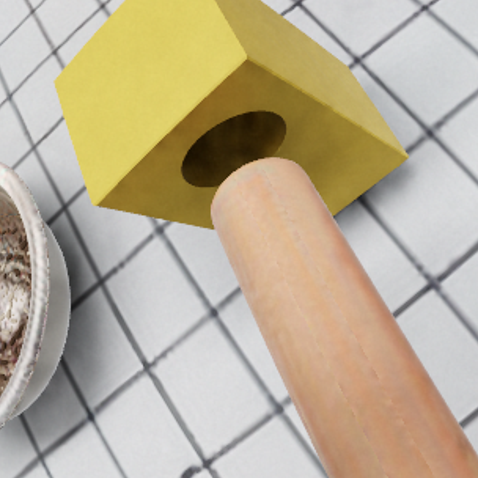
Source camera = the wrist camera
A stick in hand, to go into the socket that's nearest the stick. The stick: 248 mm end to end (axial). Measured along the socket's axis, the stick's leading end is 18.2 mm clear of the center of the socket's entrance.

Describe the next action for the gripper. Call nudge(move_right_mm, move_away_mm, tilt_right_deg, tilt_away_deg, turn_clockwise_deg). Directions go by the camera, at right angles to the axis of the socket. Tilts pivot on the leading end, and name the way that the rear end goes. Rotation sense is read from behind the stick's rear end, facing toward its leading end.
nudge(0.1, 6.4, 0, 15, 0)
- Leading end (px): [255, 192]
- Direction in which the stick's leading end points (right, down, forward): [-0.42, -0.70, 0.58]
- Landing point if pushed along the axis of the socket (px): [228, 140]
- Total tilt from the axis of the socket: 14.8°
